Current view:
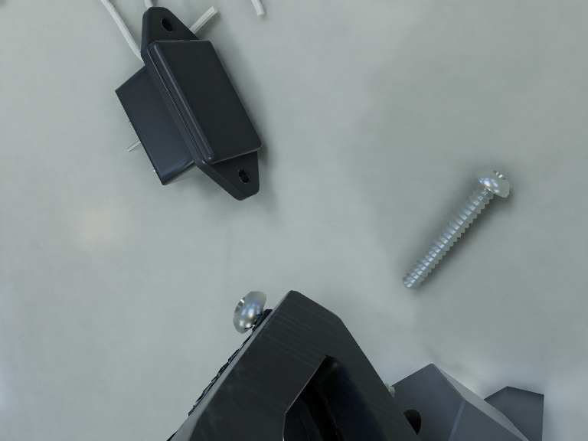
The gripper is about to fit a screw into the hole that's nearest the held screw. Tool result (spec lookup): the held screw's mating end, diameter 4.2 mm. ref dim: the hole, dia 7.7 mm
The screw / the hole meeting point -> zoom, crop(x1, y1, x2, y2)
crop(340, 321, 460, 441)
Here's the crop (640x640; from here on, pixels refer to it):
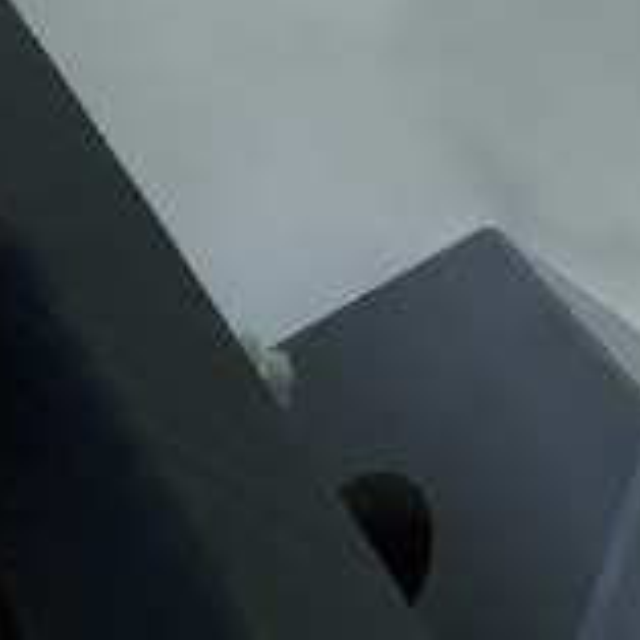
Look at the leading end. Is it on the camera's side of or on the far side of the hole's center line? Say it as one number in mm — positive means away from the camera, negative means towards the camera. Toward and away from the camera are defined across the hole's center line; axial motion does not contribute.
-4
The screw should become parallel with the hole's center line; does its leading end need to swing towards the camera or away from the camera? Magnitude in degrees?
away, 5°
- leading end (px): (275, 419)
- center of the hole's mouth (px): (354, 569)
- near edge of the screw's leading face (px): (302, 436)
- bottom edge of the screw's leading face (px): (244, 473)
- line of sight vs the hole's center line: 53°
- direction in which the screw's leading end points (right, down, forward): [0.80, 0.54, 0.24]
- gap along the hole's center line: 9 mm
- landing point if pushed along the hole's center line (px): (448, 535)
